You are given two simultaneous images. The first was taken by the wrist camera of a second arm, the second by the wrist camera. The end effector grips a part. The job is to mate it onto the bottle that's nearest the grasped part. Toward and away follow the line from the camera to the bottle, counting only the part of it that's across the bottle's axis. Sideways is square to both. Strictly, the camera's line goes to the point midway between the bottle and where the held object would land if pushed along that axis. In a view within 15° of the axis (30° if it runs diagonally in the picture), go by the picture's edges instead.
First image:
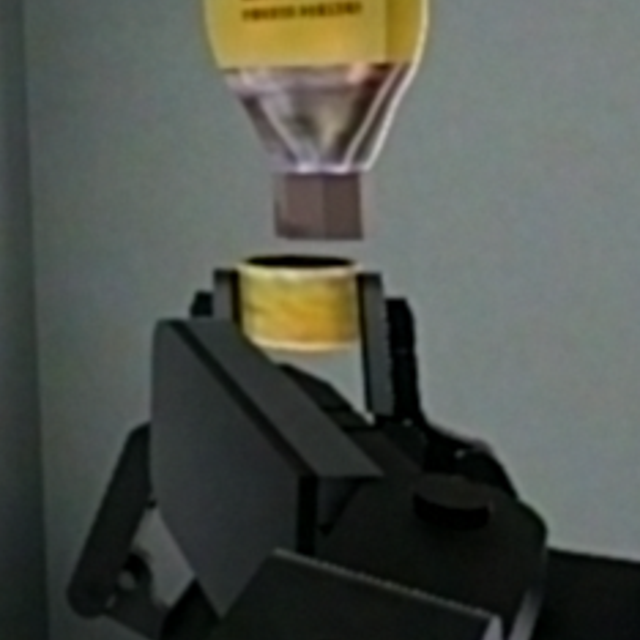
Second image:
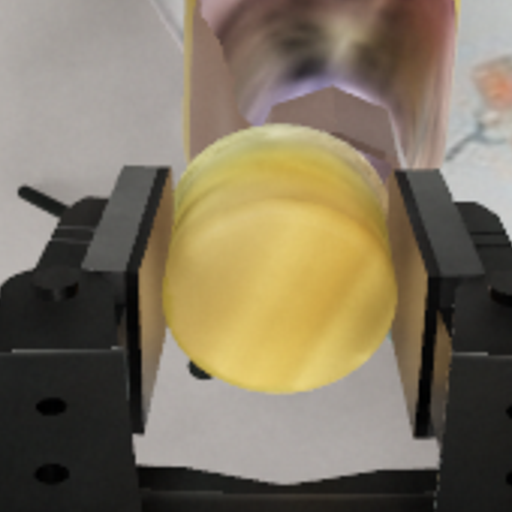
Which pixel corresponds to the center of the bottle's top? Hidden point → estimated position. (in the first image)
[325, 236]

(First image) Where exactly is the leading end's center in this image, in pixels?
[297, 261]

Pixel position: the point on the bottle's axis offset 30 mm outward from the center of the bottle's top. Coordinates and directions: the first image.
[331, 342]

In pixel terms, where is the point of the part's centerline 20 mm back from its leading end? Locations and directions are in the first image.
[301, 331]

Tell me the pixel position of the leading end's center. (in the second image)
[279, 223]

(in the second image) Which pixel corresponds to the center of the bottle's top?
[330, 210]

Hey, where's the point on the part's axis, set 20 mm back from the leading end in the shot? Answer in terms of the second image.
[280, 299]

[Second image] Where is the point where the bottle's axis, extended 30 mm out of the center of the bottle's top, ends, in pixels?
[338, 320]

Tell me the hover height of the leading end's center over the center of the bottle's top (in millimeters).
7 mm

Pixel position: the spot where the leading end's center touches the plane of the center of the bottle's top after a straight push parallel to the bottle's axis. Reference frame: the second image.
[280, 200]

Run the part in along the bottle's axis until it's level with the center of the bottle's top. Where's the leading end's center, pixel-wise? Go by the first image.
[295, 236]

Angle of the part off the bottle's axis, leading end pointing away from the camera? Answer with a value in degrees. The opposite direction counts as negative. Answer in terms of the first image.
-1

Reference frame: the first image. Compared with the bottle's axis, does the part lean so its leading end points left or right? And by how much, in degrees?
Left, 1 degree
